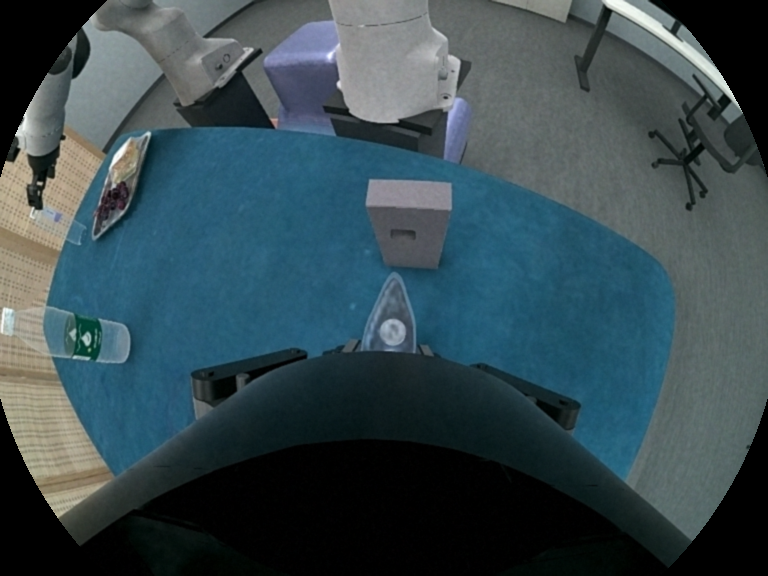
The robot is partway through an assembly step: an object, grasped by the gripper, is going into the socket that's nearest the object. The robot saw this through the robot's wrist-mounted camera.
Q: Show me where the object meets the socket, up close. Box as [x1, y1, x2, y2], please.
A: [340, 210, 480, 350]
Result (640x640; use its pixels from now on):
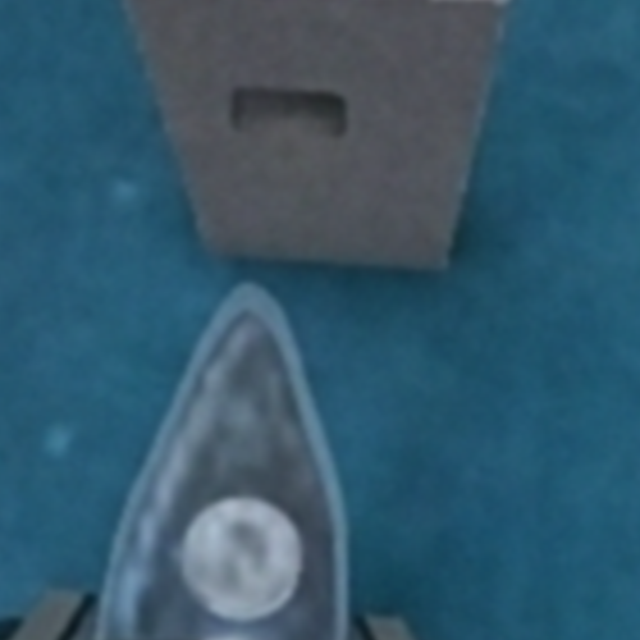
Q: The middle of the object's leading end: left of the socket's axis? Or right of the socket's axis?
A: Left
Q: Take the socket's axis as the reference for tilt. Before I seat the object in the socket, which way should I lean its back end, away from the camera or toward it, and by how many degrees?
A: Away from the camera, by 15 degrees.
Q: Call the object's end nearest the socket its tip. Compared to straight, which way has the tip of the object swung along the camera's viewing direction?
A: Away from the camera
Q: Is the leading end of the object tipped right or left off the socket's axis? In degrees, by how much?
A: Left, 1 degree
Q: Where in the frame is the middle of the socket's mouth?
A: (286, 114)
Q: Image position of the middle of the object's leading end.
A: (249, 298)
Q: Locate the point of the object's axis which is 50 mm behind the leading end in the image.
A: (223, 604)
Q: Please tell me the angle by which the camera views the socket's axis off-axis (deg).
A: 66 degrees
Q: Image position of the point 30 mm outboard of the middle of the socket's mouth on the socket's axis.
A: (271, 288)
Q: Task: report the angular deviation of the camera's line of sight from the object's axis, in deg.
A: 59 degrees
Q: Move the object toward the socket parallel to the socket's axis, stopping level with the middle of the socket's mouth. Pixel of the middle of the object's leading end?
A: (266, 116)
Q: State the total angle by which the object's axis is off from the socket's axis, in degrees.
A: 15 degrees
